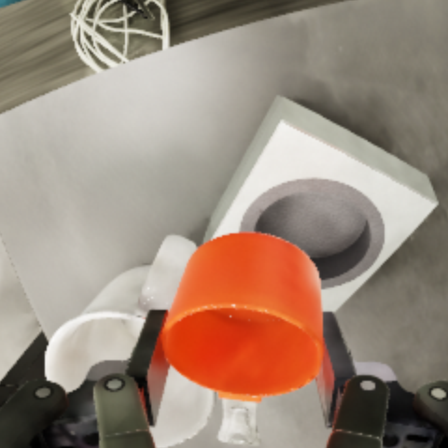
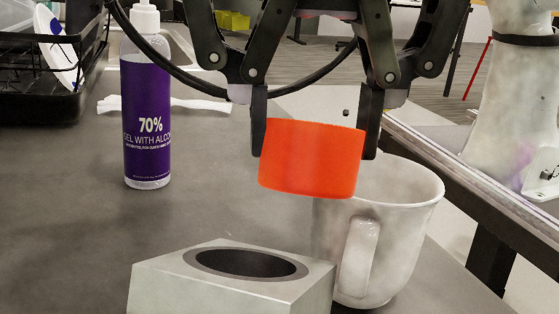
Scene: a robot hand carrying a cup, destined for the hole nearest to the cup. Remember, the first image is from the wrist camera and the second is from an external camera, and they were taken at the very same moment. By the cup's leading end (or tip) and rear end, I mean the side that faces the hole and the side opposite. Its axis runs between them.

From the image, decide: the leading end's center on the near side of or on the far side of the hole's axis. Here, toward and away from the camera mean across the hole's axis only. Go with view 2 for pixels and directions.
near side
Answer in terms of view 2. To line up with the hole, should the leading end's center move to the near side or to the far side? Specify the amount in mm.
far side, 13.4 mm
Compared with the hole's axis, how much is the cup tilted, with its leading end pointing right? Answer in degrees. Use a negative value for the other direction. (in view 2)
0
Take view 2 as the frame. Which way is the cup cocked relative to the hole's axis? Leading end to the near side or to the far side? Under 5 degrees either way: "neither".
neither
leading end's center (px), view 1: (252, 280)
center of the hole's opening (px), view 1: (312, 240)
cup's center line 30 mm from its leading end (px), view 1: (243, 345)
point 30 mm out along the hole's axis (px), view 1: (312, 286)
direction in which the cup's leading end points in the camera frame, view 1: [0.15, -0.63, 0.76]
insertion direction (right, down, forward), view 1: [0.15, -0.63, 0.76]
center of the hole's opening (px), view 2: (246, 261)
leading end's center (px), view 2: (304, 192)
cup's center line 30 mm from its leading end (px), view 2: (312, 135)
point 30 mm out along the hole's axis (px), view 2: (253, 208)
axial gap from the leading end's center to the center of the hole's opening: 43.9 mm
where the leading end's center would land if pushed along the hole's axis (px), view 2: (293, 275)
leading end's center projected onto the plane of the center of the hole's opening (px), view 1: (262, 209)
